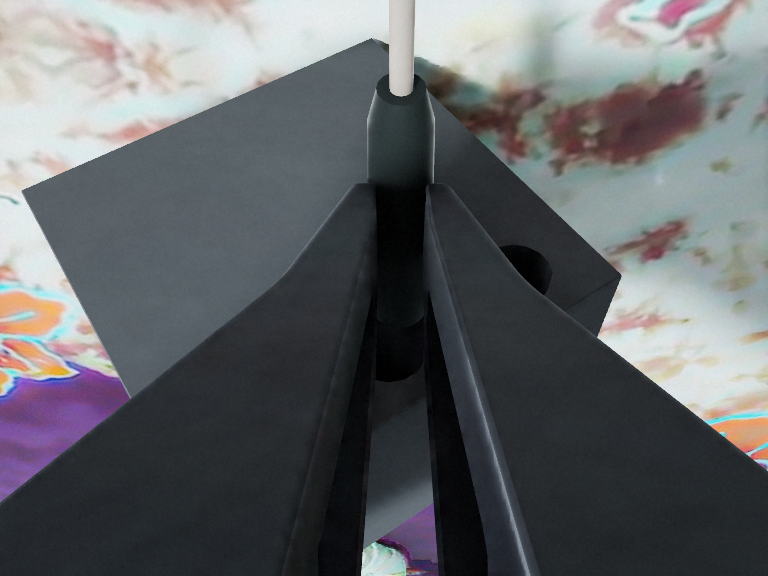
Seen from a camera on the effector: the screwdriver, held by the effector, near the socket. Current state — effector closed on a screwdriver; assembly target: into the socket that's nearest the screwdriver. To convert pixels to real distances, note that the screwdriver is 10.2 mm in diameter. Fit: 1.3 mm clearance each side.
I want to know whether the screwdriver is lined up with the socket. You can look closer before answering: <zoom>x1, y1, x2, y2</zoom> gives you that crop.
<zoom>270, 160, 520, 410</zoom>
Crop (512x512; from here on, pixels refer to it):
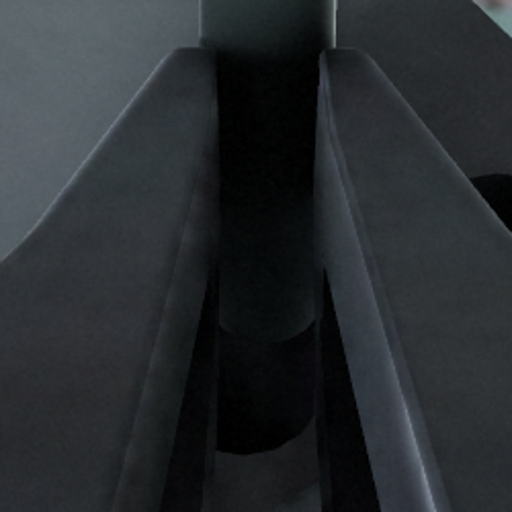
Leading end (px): [264, 307]
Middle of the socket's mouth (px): [243, 385]
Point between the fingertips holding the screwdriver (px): [267, 120]
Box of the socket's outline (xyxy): [164, 318, 322, 455]
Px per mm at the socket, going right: 12.1
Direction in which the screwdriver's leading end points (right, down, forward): [0.01, 0.56, 0.83]
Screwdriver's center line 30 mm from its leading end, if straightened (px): [263, 64]
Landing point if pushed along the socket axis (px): [264, 321]
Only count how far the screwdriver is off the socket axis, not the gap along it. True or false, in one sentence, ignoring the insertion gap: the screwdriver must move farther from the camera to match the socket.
False, it must not move farther from the camera.
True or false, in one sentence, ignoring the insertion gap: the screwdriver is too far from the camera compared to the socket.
True, it is too far from the camera.
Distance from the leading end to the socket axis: 0.0065 m
